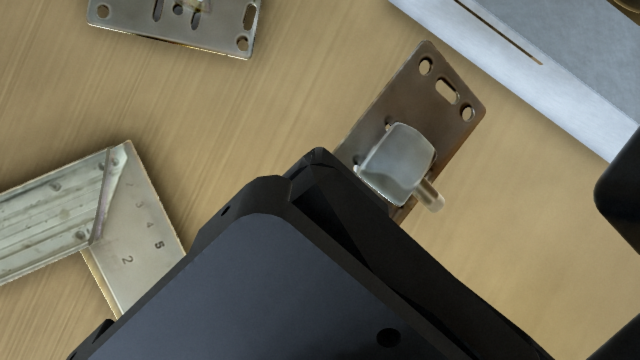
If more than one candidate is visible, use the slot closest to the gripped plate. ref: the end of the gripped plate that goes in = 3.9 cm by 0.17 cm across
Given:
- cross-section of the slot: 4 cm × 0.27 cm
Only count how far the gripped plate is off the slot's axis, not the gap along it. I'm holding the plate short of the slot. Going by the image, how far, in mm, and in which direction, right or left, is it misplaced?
1 mm, right
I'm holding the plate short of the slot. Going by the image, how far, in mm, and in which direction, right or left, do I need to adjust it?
1 mm, left
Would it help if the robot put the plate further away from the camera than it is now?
Yes
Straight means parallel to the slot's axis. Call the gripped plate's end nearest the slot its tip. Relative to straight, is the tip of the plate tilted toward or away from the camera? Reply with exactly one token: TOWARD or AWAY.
AWAY
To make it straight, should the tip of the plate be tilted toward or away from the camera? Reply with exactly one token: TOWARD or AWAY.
TOWARD
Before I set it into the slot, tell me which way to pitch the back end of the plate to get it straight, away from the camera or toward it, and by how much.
Away from the camera by 7°
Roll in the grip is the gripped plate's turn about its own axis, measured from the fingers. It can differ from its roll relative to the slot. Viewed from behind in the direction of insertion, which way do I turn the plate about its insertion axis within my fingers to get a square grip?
Anticlockwise
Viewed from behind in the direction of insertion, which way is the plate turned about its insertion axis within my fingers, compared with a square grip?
Clockwise
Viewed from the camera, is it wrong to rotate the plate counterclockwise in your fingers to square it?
No
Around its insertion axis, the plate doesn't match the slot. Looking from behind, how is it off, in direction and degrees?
Clockwise by 21°
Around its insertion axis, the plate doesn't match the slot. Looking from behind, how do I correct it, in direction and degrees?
Counter-clockwise by 21°
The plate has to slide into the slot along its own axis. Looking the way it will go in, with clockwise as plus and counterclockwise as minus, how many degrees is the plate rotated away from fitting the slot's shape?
+21°
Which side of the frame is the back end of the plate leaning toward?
Left
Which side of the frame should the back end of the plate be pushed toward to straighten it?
Right
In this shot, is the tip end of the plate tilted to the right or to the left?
It's tilted to the right.
